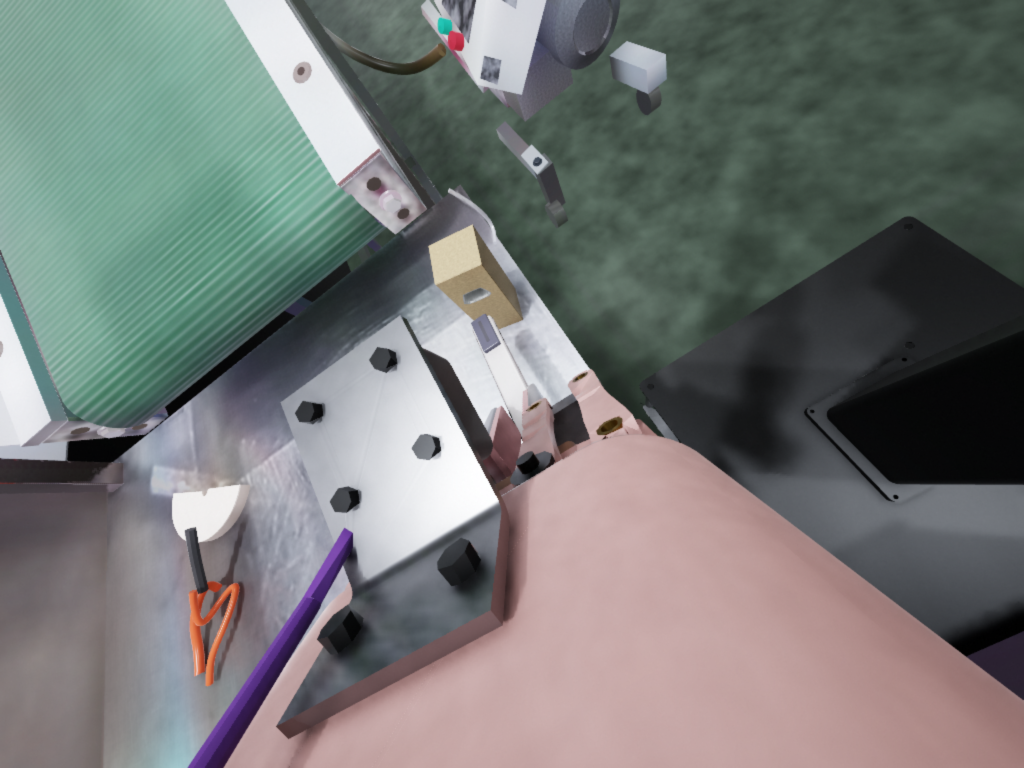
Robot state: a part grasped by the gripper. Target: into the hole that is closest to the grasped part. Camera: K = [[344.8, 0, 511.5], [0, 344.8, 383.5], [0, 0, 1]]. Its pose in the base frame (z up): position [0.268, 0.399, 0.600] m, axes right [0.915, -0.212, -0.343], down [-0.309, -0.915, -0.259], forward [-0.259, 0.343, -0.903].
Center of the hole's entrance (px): (475, 295)
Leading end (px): (480, 321)
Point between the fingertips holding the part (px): (521, 413)
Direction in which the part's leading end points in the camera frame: [-0.36, -0.76, 0.55]
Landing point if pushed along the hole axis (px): (474, 293)
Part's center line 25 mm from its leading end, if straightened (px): (487, 354)
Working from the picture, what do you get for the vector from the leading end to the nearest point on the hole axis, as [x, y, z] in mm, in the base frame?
[-0.7, 0.0, -2.9]
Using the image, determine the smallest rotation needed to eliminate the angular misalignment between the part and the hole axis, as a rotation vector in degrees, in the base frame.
[10, 0, -14]
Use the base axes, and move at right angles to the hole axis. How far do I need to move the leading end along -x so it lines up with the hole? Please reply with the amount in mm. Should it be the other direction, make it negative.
0.7
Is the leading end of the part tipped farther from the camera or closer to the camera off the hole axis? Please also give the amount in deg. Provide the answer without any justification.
14° farther
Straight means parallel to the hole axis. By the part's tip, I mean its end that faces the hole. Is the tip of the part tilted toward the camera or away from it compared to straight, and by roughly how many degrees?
Away from the camera, 14°
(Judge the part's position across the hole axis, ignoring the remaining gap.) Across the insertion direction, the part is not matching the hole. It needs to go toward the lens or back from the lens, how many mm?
Back from the lens, 3.0 mm.
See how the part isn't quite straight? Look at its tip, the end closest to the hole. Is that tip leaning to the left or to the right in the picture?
Left
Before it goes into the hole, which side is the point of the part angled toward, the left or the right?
It's angled toward the left.
